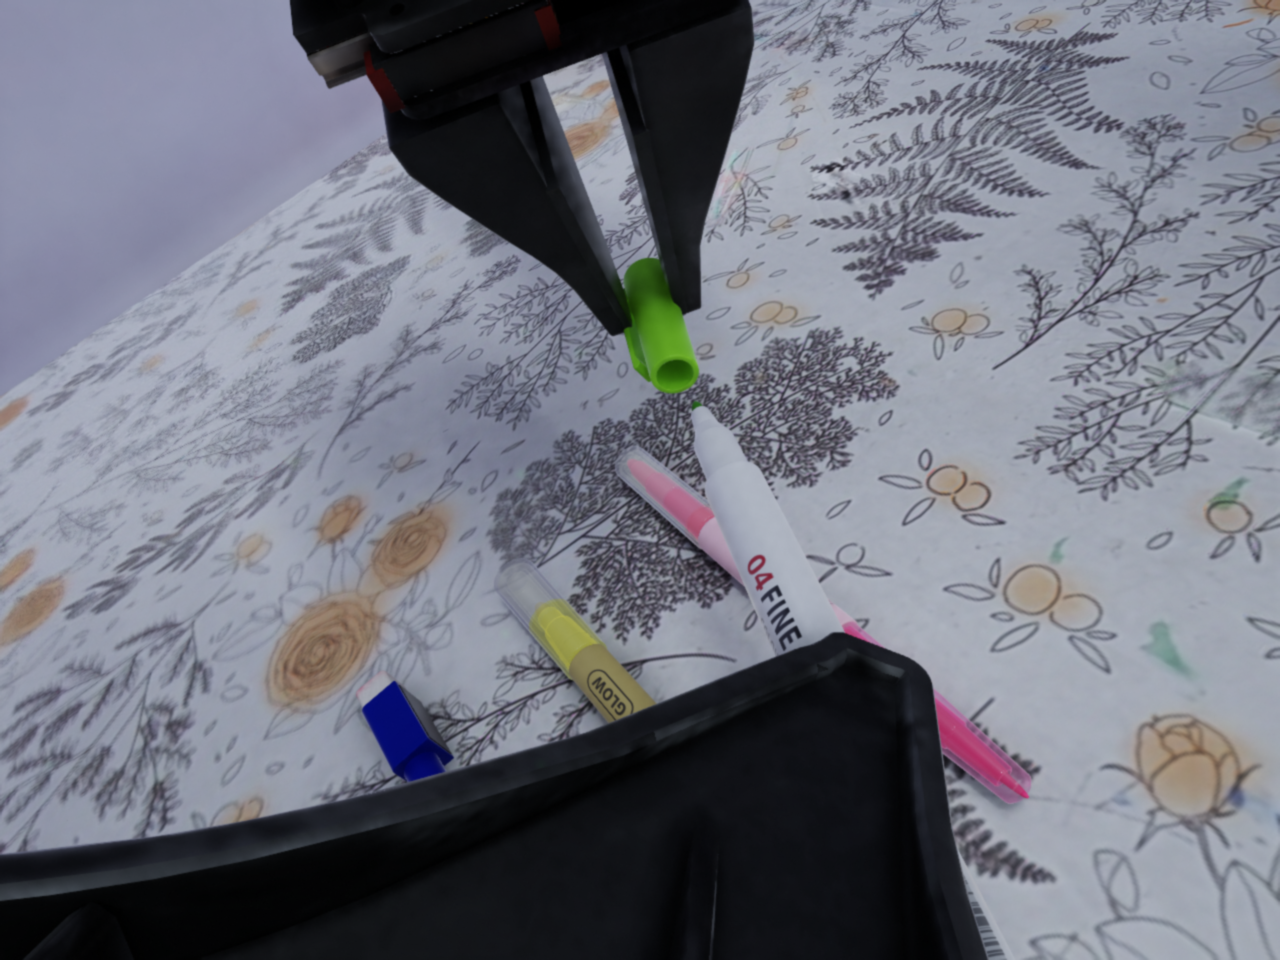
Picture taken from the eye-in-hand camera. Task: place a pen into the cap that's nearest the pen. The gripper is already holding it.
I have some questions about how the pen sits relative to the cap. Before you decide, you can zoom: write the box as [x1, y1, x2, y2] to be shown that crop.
[480, 170, 820, 510]
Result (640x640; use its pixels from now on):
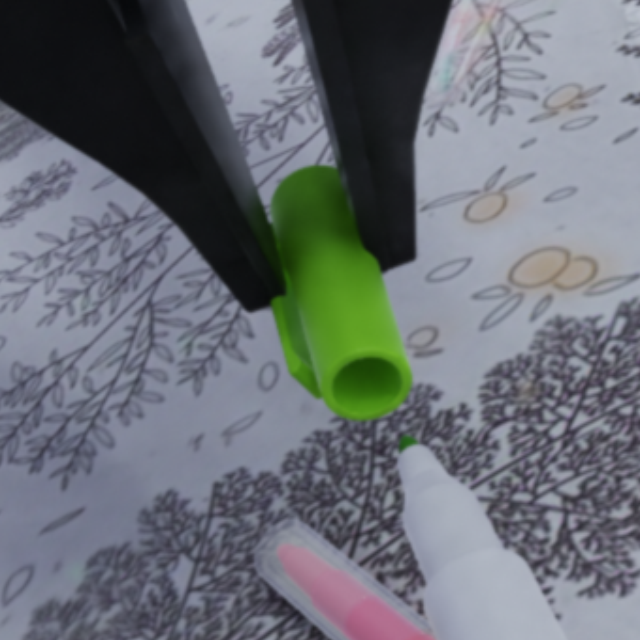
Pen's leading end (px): (404, 437)
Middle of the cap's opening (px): (366, 385)
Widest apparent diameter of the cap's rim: 70 px
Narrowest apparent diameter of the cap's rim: 54 px
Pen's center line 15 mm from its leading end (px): (448, 530)
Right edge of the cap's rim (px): (400, 375)
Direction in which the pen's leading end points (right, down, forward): [-0.23, -0.66, 0.72]
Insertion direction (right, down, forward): [-0.14, -0.70, 0.70]
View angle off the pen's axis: 41°
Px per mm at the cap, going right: 8.4
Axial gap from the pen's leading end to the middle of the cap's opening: 26.3 mm
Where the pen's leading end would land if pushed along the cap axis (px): (360, 290)

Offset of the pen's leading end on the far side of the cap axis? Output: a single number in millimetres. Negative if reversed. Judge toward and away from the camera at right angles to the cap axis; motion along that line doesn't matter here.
-13.4

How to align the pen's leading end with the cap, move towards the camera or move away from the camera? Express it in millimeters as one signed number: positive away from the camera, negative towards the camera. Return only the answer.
13.4

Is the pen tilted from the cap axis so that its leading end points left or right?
Left

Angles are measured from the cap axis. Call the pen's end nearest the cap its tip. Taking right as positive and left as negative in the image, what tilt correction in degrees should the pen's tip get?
6°
